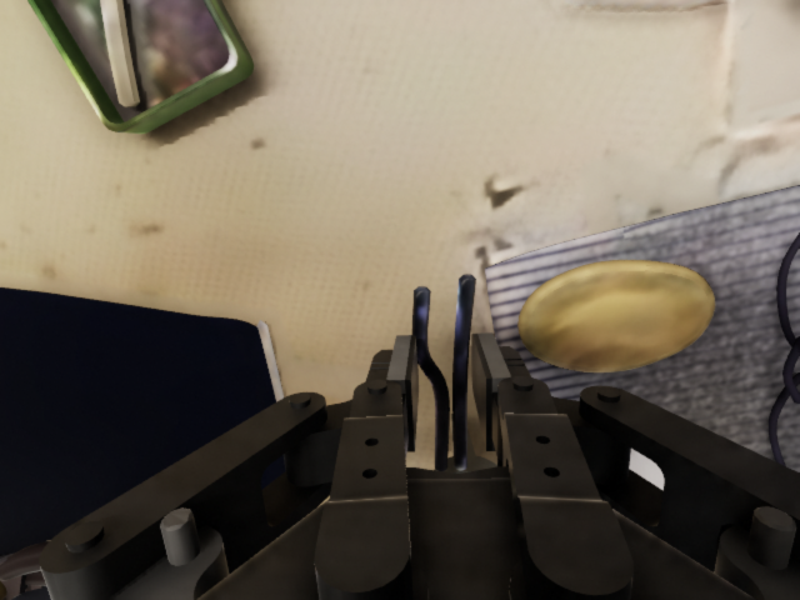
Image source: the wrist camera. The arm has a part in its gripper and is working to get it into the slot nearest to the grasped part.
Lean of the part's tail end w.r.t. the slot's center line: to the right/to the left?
Right
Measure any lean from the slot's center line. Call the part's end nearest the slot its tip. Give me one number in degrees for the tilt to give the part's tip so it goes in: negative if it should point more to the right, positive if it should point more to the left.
-2°
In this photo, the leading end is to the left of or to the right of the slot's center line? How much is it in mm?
Left, 6.5 mm
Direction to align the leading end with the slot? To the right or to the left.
Right
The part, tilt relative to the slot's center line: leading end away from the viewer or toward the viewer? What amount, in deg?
Toward, 1°
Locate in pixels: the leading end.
(450,470)
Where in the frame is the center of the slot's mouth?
(468,477)
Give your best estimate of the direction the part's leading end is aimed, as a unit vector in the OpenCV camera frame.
[0.01, 0.96, 0.29]
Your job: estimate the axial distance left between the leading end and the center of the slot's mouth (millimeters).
1.6 mm
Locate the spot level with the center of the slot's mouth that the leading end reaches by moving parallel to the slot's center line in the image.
(450,473)
